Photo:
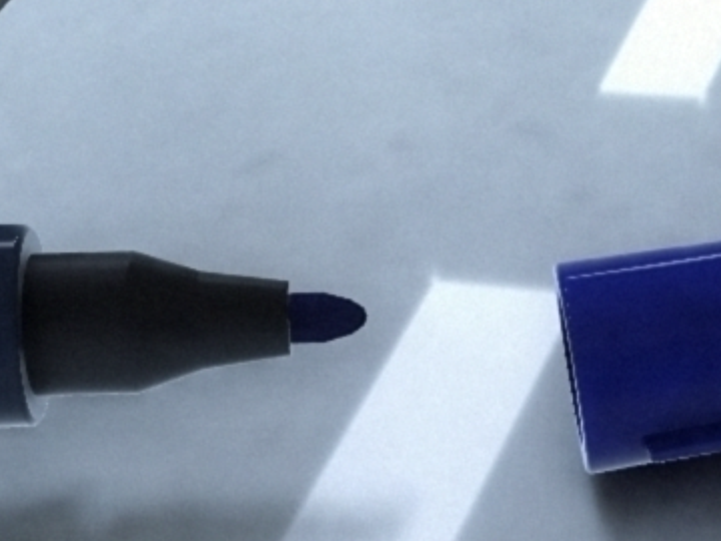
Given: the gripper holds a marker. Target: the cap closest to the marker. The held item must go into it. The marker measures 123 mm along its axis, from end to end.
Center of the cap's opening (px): (570, 368)
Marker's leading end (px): (367, 316)
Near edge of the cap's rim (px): (573, 369)
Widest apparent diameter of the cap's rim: 155 px
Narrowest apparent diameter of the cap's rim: 6 px
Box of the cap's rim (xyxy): [557, 291, 582, 445]
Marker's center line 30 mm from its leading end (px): (38, 324)
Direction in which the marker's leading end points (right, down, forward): [1.00, -0.02, -0.07]
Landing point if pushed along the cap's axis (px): (554, 285)
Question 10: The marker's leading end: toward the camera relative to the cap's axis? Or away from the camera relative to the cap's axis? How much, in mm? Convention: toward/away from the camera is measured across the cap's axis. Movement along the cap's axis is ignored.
Can't tell exactly from this view: probably between 0 mm and 18 mm away. I'd look again from closer, or from another side.
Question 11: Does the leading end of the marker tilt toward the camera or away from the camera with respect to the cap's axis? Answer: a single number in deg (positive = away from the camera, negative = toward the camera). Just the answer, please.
1
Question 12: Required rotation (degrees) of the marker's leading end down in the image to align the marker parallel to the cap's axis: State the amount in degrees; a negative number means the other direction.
-8
